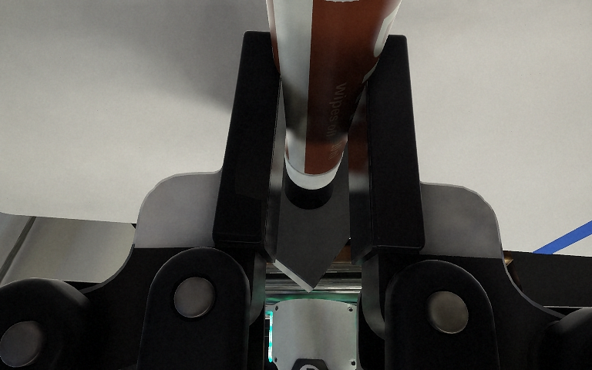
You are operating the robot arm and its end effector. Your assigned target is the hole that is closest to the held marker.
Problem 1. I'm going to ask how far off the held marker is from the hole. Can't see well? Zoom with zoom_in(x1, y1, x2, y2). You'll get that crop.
zoom_in(160, 0, 450, 290)
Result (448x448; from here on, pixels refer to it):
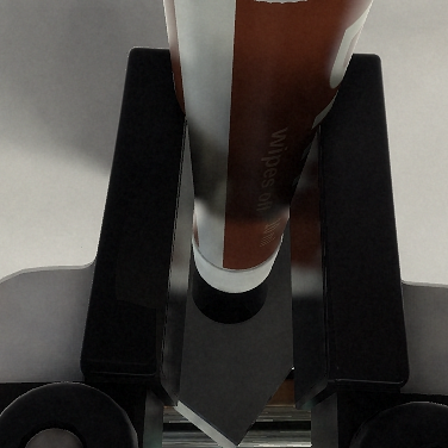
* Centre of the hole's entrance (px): [229, 286]
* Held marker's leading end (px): [233, 254]
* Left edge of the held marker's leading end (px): [194, 250]
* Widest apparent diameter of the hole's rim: 77 px
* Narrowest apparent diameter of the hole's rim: 72 px
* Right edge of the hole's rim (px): [267, 290]
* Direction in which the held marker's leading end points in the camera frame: [0.01, 0.24, 0.97]
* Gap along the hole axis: 11.7 mm
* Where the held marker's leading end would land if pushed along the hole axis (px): [231, 273]
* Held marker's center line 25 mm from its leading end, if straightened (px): [240, 199]
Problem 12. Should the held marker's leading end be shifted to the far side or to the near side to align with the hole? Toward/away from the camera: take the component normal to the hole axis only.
Near side
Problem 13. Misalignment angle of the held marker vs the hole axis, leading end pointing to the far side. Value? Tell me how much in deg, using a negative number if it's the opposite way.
6
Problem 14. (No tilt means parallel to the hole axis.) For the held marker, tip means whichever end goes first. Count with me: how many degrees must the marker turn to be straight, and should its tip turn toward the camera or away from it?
6 degrees, toward the camera.
